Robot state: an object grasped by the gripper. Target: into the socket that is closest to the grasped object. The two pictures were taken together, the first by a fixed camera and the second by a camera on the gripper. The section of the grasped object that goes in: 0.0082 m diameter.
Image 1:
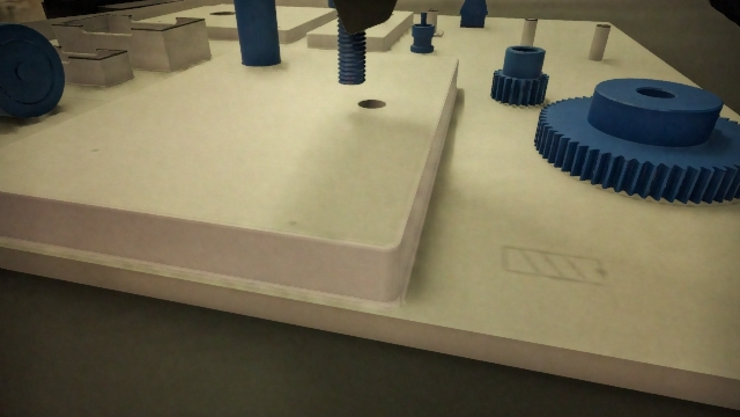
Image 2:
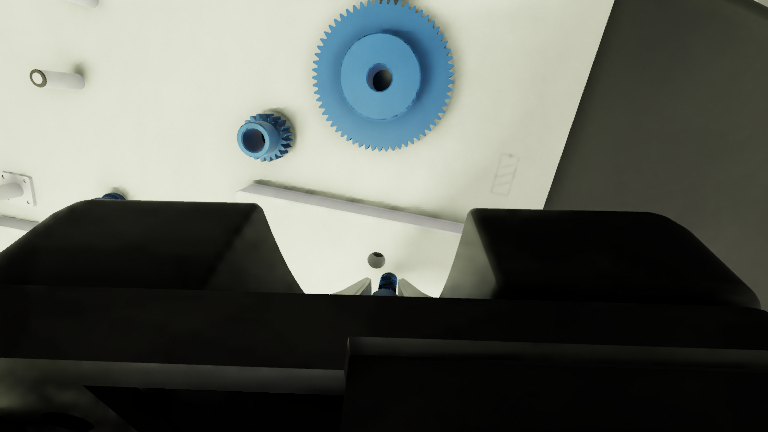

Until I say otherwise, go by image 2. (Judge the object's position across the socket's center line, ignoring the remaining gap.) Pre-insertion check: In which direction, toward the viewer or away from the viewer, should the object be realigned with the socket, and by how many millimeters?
Toward the viewer, 4.4 mm
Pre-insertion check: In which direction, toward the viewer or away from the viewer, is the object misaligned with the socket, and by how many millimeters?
Away from the viewer, 4.4 mm
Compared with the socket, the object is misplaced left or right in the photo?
Right
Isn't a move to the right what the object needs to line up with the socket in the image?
No
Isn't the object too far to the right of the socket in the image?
Yes
